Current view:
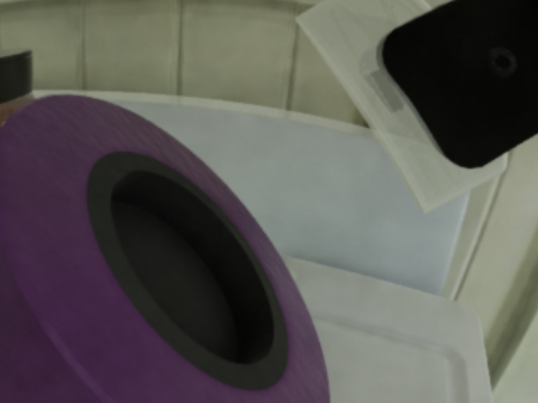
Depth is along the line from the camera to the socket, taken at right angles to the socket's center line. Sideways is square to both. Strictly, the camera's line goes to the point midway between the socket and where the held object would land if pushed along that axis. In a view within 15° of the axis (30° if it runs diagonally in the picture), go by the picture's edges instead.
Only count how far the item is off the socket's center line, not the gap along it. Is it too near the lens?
No

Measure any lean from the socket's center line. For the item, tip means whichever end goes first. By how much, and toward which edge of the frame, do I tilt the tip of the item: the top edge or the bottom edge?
3° toward the bottom edge

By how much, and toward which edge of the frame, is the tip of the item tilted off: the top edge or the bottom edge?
3° toward the top edge

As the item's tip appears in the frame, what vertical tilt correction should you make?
Tip tilted down

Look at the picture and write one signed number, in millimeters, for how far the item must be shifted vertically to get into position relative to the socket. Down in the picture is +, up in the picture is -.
+5.1 mm

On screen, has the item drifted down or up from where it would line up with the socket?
Up
